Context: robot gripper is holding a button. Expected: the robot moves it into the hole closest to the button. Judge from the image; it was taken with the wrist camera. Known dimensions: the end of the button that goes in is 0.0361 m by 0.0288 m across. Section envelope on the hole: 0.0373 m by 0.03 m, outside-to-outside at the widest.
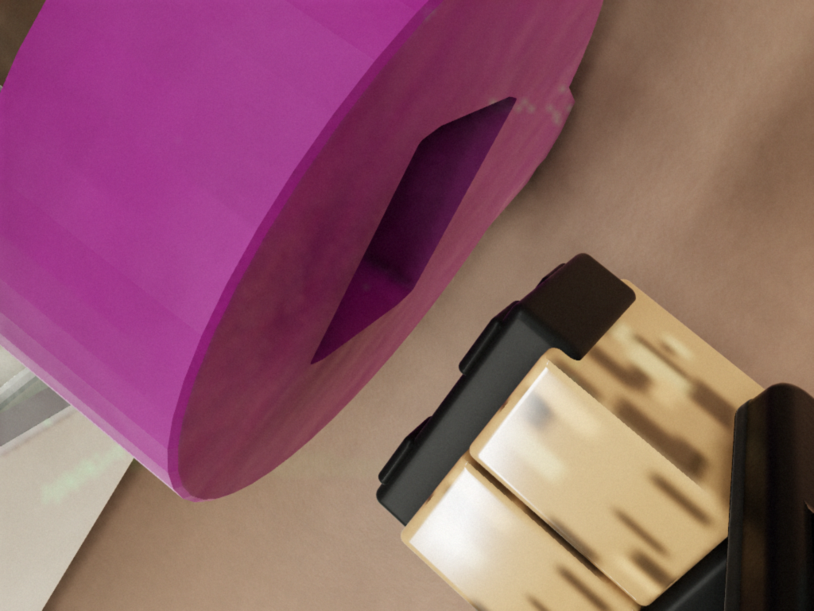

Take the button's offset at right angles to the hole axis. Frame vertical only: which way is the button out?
Toward the bottom

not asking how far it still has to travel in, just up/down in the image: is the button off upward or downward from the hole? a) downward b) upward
a

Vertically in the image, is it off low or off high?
Low

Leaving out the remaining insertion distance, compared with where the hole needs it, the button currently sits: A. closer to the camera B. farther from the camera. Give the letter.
A

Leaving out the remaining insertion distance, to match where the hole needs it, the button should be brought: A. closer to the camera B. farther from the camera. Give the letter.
B

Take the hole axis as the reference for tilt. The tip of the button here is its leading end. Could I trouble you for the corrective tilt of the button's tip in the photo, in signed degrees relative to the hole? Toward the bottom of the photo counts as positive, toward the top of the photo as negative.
+4°

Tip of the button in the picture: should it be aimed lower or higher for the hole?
lower

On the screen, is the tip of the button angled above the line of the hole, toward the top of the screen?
Yes
